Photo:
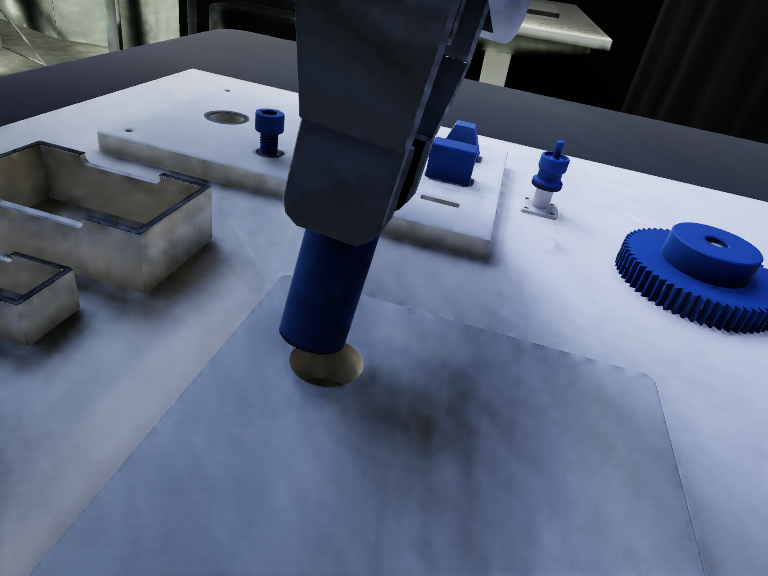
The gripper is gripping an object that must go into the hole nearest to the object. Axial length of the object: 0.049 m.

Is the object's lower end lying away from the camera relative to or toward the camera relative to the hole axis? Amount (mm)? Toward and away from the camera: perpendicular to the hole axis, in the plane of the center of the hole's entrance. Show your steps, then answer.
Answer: Bottom at (311, 337), hole at (326, 360)
Gap along the axis ≈ 5.5 mm
Pushed straight in, it lands at (309, 355)
Its miss has a component of 3.8 px away from the camera
Scale that way ≈ 2.79 px/mm
Offset = 3.8 / 2.79 = 1.4 mm
So: Away, 1.4 mm

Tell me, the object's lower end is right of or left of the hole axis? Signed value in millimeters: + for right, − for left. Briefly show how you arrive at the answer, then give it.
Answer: Bottom at (311, 337), hole at (326, 360)
Gap along the axis ≈ 5.5 mm
Pushed straight in, it lands at (309, 355)
Its miss has a component of 17.5 px left
Scale that way ≈ 4.23 px/mm
Offset = 17.5 / 4.23 = 4.1 mm
So: -4.1

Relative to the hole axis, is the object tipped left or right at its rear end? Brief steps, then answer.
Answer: Bottom at (311, 337)
20 mm back along its center line: (334, 259)
If it were straight, that would be at (319, 264)
The difference has a component of 14.2 px right
At about 4.66 px/mm, that's 14.2 / 4.66 = 3.0 mm
Its rear end leans asin(3.0 / 20) = 9° that way, so its bottom points left
So: Right

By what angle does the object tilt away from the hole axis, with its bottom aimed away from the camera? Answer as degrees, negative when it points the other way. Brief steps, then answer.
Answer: If it were straight, the object would be seen about 51° from end-on
It's seen about 61° from end-on
Its rear end leans 61 - 51 = 10° away from the camera, so its bottom points toward the camera
So: -10
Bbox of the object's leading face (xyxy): [278, 319, 344, 356]
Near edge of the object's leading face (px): (310, 354)
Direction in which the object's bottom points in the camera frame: [-0.30, 0.88, 0.37]
